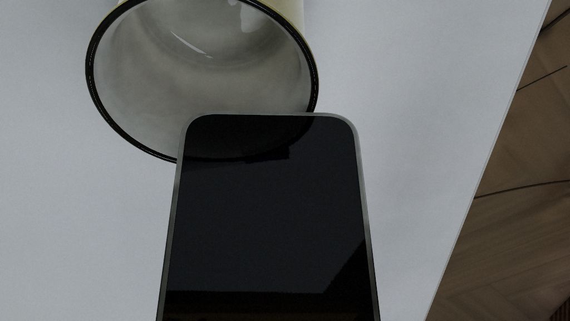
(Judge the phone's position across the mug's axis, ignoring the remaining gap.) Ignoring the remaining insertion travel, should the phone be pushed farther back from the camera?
No.
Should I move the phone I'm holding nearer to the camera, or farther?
I should move it nearer.
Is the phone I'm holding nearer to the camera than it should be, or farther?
It's farther than it should be.
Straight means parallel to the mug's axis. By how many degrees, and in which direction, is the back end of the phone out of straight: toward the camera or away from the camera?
8°, away from the camera
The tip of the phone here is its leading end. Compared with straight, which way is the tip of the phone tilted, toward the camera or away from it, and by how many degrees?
Toward the camera, 8°
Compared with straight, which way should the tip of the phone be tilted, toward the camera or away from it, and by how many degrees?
Away from the camera, 8°
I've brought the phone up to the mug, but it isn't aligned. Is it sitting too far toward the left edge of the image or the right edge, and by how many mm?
The right edge, 29.0 mm
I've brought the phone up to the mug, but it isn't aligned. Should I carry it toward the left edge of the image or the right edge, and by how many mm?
The left edge, 29.0 mm
